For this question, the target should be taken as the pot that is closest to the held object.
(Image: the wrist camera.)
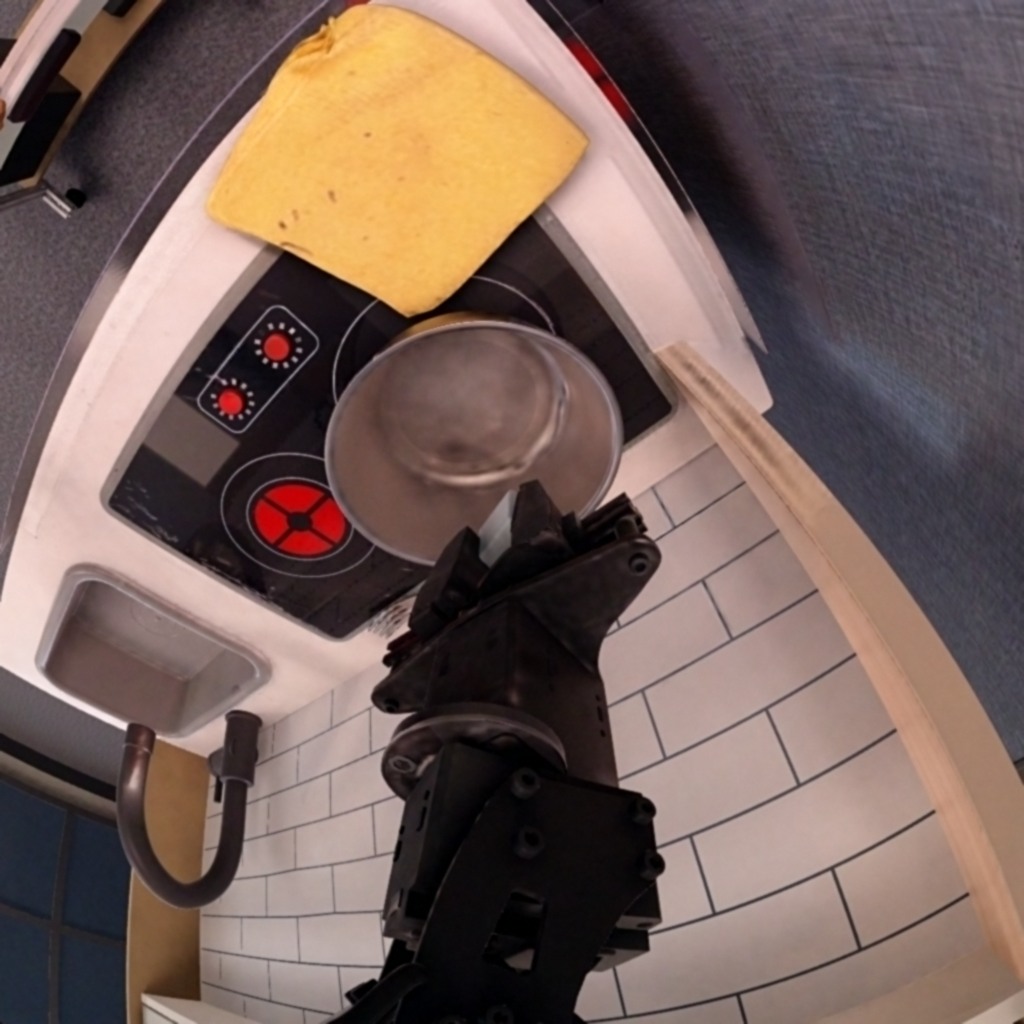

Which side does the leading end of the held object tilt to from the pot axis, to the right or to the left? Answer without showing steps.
right

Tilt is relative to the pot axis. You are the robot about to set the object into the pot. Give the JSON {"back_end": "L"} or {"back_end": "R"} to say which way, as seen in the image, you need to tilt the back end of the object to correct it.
{"back_end": "R"}

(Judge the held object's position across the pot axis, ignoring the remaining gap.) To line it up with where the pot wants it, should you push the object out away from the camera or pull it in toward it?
Pull in

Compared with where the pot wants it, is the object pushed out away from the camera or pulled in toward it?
Pushed out

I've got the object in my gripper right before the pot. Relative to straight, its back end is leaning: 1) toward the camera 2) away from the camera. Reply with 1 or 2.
1

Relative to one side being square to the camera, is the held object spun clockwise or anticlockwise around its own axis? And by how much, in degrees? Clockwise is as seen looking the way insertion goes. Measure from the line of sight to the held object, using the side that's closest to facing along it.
35° clockwise

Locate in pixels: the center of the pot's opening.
(477,465)

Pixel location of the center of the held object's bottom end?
(518,524)

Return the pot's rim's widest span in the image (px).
284

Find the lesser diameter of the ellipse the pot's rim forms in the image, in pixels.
232

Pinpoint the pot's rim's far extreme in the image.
(501,560)

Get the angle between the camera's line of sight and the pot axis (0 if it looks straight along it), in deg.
37

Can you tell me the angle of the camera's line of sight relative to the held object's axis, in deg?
30

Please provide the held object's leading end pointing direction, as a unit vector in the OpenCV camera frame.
[0.01, -0.48, 0.88]

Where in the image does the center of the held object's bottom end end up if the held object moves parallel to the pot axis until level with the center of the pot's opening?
(514,508)
